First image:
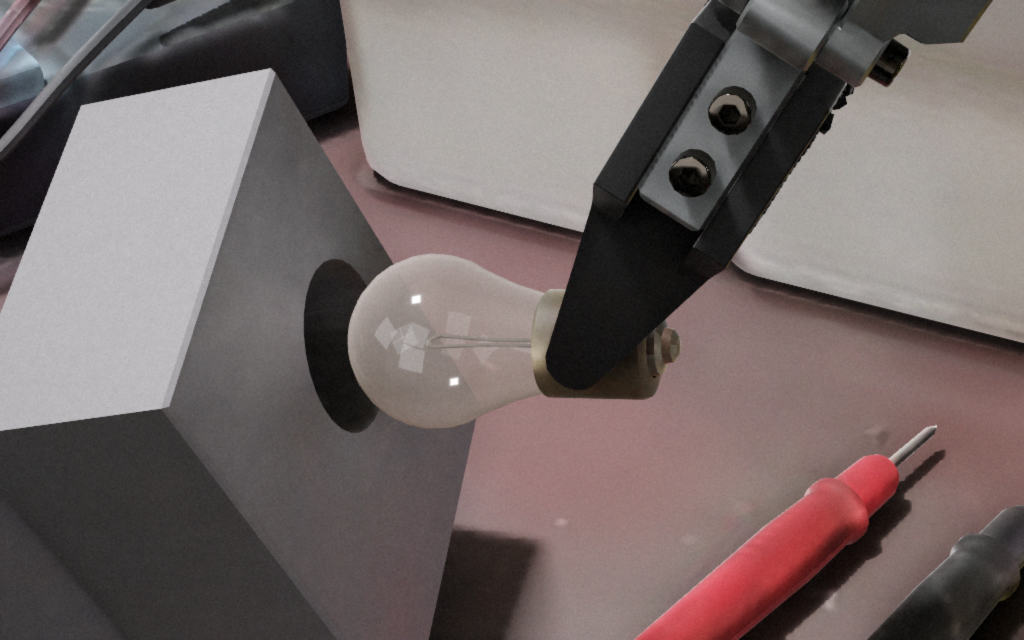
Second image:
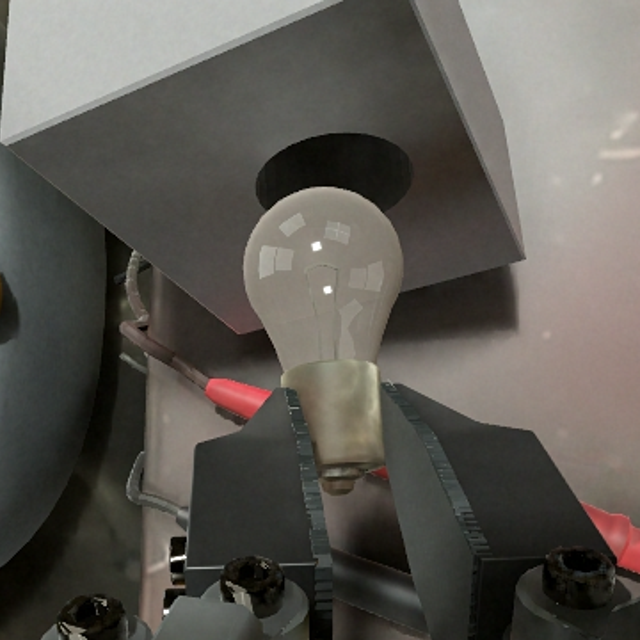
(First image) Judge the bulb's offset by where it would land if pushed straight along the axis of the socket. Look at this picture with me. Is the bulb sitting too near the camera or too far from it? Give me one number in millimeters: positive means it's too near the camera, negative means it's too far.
+3.5 mm
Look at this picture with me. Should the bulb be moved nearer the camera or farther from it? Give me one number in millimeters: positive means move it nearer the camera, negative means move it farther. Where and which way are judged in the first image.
-3.5 mm
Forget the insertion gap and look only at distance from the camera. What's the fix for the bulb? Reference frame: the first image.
Move it away from the camera.
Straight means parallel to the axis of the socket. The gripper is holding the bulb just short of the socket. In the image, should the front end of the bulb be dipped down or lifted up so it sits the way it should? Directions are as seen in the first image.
down
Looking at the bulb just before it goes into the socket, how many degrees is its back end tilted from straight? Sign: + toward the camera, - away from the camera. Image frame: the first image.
-4°
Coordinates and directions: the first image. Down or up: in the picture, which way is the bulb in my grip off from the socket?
up
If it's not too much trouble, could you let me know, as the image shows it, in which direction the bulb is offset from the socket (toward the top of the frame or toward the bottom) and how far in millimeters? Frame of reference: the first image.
Toward the top of the frame, 0.7 mm
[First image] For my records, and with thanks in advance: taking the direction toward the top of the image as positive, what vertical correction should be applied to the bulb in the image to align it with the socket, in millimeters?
-0.7 mm
